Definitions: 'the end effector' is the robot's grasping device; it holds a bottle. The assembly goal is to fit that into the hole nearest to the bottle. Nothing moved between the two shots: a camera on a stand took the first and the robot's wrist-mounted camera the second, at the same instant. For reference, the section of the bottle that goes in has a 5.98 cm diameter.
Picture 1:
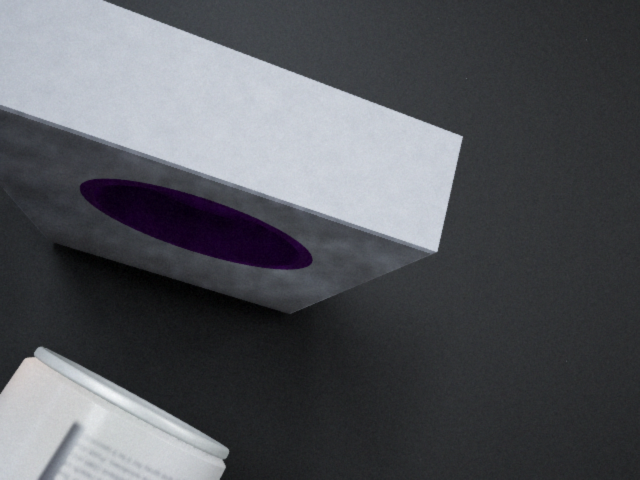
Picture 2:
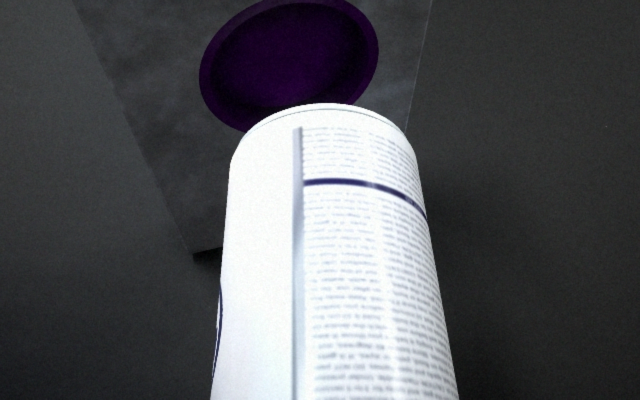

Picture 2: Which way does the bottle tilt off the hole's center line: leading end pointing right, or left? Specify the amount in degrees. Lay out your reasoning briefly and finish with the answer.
Leading end at (323,165)
50 mm back along its center line: (329,308)
If it were straight, that would be at (371,304)
The difference has a component of 40.0 px left
At about 3.63 px/mm, that's 40.0 / 3.63 = 11.0 mm
Its back end leans asin(11.0 / 50) = 13° that way, so its leading end points right
Answer: Right, 13°
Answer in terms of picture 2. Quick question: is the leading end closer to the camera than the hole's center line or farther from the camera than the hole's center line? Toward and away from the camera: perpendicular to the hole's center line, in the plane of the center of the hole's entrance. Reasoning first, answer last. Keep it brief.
Picture 2: leading end at (323,165), hole at (291,74)
Picture 1: leading end at (137,398), hole at (198,230)
Let g be the gap along the axis, d the offset away from picture 2's camera, and s the offset to the right in picture 2
s ≈ -0.1 mm
In picture 2 it looks 30.9 mm out along the axis: 0.7 g + 0.72 d = 30.9
In picture 1 it looks 48.4 mm out along the axis: 0.98 g + 0.22 d - 0.05 s = 48.4
Solving: g = 50.8 mm, d = -6.5 mm
Answer: Closer
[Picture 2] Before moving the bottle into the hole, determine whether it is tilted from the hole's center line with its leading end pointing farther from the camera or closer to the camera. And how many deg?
Farther, 4°
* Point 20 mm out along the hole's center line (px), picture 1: (177,293)
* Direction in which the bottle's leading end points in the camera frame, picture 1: [0.46, -0.83, 0.32]
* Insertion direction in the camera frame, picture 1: [0.26, -0.93, 0.26]
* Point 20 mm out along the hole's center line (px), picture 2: (304,110)
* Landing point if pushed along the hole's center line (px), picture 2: (287,62)
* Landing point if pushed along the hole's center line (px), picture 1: (195,224)
